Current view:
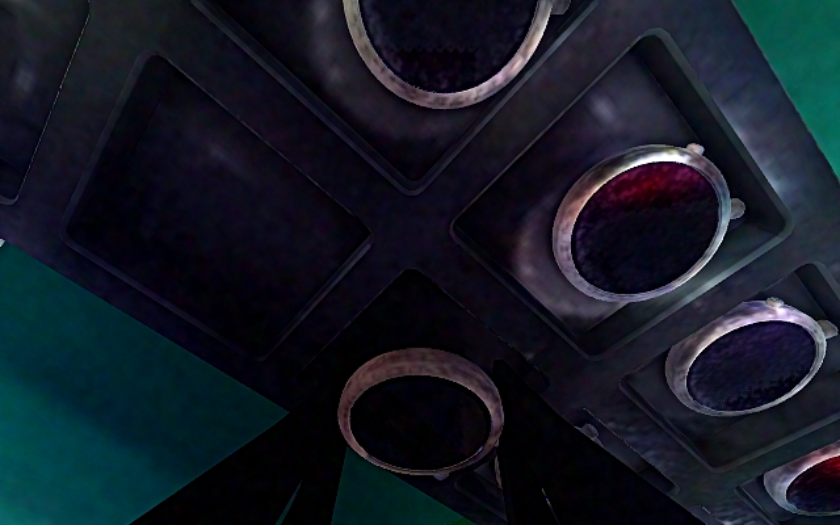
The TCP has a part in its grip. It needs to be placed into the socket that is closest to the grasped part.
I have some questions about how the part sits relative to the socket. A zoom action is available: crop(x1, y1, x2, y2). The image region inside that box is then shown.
crop(150, 65, 610, 525)
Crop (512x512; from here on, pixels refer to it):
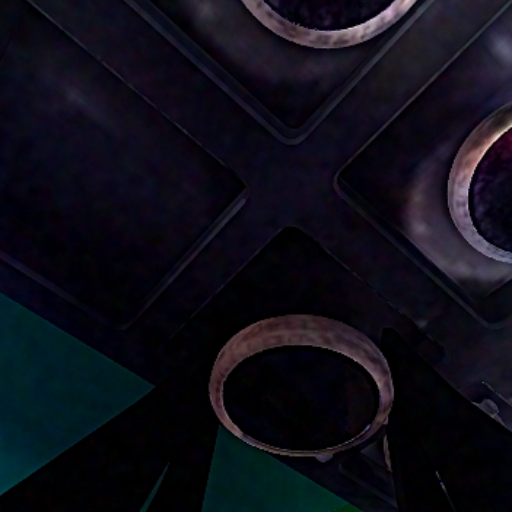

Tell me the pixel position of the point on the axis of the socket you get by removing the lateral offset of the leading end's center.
(301, 392)

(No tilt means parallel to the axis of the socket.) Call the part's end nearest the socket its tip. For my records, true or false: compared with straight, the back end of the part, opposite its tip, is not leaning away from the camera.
False

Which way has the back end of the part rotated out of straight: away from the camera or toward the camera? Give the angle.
Away from the camera, 2°

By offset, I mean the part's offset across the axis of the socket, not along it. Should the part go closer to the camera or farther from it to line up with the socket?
Farther

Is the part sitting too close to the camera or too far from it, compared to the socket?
Too close

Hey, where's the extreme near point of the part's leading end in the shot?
(303, 310)

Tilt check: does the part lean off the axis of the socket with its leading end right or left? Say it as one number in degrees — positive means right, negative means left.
0

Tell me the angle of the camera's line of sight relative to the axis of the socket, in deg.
45°

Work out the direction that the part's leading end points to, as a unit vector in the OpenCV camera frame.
[0.03, -0.46, 0.89]

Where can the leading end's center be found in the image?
(301, 376)

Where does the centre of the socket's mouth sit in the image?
(302, 356)

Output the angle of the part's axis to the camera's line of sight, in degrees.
50°

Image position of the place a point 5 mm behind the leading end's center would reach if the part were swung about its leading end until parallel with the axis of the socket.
(300, 392)
